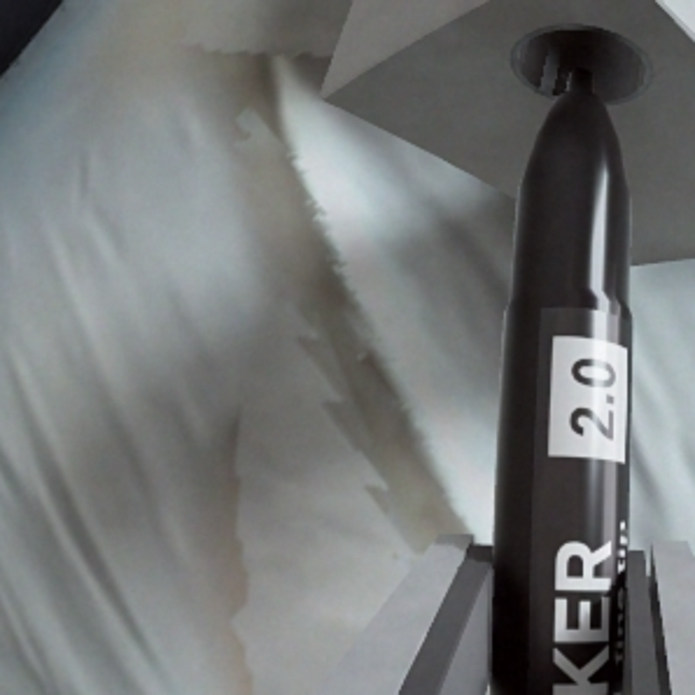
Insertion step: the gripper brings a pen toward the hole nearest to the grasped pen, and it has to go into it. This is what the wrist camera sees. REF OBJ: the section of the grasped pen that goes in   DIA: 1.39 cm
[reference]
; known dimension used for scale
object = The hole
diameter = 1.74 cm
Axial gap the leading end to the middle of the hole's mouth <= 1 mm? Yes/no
Yes
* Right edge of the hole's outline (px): (645, 79)
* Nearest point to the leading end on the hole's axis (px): (581, 69)
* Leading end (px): (581, 68)
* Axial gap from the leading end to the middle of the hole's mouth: 0.3 mm

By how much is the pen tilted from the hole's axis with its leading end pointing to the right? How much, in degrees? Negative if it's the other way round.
-5
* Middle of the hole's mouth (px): (581, 68)

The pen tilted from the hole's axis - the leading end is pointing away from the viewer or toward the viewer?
Away

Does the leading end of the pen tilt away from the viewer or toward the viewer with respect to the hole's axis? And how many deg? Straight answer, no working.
Away, 5°
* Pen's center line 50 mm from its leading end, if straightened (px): (521, 420)
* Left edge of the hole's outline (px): (517, 59)

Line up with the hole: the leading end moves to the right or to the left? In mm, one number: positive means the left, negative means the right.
0.0

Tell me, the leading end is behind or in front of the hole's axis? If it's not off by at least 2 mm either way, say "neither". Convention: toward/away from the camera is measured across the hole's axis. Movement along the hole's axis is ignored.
neither
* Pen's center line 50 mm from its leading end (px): (564, 418)
